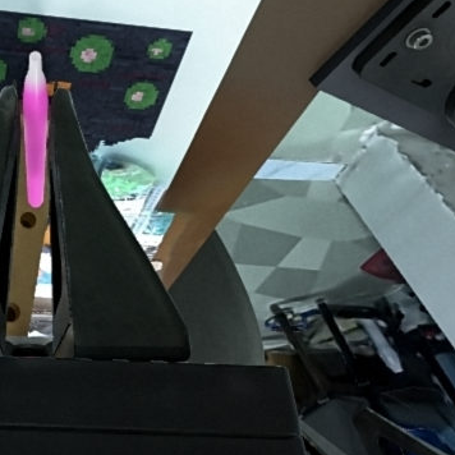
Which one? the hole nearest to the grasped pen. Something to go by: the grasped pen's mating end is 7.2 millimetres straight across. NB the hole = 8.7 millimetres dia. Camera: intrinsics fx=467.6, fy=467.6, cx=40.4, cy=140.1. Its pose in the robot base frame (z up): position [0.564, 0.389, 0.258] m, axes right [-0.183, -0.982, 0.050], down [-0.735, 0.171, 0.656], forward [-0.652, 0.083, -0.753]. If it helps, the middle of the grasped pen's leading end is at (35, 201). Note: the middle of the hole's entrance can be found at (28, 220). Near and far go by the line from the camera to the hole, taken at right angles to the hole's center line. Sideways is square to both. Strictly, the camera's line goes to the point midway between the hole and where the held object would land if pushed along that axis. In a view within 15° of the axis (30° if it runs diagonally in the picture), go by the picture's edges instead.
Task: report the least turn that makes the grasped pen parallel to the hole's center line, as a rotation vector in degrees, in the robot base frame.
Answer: [4, 0, -9]

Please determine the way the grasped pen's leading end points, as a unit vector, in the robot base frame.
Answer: [-0.89, 0.16, -0.42]

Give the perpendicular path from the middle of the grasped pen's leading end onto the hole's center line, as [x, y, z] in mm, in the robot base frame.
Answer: [-1.0, 0.0, 2.2]

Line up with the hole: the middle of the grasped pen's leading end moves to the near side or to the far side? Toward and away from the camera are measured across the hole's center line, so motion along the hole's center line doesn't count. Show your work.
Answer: Leading end at (35, 201), hole at (28, 220)
Gap along the axis ≈ 24.0 mm
Pushed straight in, it lands at (27, 215)
Its miss has a component of 3.6 px to the far side
Scale that way ≈ 1.84 px/mm
Offset = 3.6 / 1.84 = 2.0 mm
Answer: Near side

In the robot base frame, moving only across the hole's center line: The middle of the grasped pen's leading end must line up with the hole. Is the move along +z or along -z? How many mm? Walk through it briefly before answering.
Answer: Move right ≈ 1.4 mm, along [-0.48, -0.77, 0.41]
Move to the far side ≈ -2.0 mm, along [0.17, -0.54, -0.82]
z: 1.4 × 0.41 + -2.0 × -0.82 = 2.2 mm
Answer: +z, 2.2 mm

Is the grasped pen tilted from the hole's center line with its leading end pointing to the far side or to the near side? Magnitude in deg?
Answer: Far side, 6 deg

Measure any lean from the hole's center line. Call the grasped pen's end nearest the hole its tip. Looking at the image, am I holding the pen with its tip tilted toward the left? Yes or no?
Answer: No

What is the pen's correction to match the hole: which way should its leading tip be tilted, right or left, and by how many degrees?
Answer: Left, 8 degrees

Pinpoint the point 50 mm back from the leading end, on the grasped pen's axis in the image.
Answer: (35, 163)

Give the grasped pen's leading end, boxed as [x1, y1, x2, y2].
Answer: [28, 194, 42, 207]

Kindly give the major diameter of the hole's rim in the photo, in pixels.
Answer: 17 px

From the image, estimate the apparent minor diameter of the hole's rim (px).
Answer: 16 px

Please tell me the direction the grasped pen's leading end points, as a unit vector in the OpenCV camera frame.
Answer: [-0.01, 0.41, 0.91]

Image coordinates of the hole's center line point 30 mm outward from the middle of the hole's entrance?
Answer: (38, 202)

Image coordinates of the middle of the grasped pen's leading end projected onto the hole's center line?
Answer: (36, 206)
